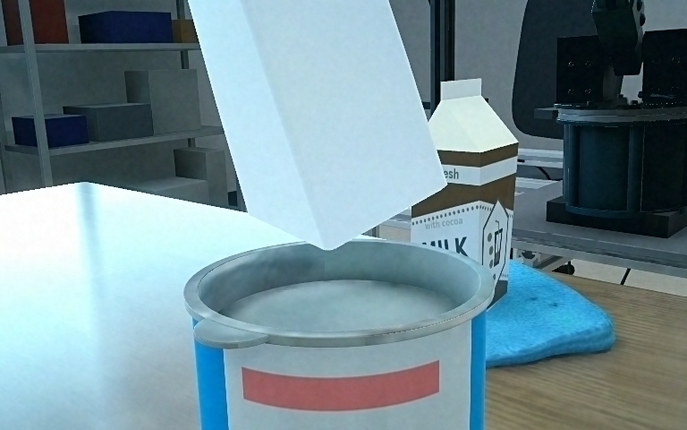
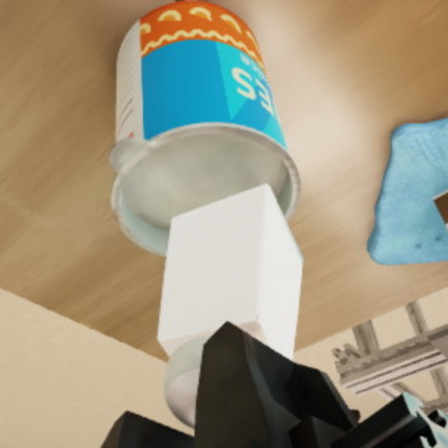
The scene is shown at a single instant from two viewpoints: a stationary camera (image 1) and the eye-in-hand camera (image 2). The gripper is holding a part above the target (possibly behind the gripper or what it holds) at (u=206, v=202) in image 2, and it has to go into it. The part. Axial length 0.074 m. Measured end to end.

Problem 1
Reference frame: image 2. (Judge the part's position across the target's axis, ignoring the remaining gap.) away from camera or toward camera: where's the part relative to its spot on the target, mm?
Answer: away from camera, 3.6 mm

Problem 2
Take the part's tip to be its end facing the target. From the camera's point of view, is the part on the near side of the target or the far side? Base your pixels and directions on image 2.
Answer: The far side.

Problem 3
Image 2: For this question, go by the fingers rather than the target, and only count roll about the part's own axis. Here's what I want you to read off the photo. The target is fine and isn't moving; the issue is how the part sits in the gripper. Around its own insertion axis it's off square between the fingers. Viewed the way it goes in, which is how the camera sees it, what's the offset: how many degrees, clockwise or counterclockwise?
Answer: 31.1 degrees clockwise

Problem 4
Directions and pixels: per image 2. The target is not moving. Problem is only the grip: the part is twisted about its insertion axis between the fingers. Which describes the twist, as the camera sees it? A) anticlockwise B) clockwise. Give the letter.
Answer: B

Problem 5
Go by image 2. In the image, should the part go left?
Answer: Yes

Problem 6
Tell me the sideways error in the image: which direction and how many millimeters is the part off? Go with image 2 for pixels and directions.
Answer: Right, 8.2 mm

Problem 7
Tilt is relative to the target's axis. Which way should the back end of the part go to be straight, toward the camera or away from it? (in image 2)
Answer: Away from the camera, by 16.9°.

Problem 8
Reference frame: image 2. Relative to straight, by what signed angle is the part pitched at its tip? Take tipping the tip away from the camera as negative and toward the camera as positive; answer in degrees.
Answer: -16.9°

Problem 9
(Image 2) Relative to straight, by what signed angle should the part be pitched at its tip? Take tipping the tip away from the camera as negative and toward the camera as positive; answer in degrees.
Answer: +16.9°

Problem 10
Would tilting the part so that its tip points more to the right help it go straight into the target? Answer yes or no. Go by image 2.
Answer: no
